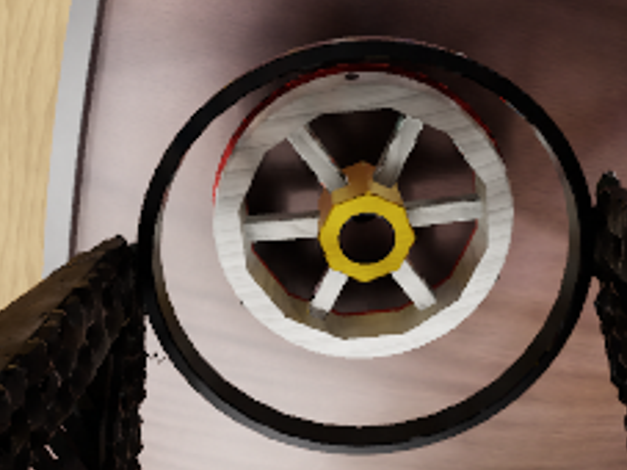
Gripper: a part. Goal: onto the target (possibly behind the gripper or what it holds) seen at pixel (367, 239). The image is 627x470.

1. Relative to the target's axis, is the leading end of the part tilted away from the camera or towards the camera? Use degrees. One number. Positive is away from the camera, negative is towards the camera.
-0.1
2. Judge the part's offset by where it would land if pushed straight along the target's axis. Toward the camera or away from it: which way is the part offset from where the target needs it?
Toward
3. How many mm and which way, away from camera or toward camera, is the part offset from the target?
8.4 mm toward the camera.
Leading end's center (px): (368, 262)
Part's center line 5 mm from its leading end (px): (370, 276)
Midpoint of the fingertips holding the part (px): (367, 248)
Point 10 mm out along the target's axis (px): (370, 259)
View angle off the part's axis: 24.8°
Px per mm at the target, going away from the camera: 4.4
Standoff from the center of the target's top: 29.7 mm
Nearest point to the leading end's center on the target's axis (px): (378, 307)
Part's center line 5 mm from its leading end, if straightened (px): (370, 276)
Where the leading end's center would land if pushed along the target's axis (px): (359, 202)
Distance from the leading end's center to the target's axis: 8.4 mm
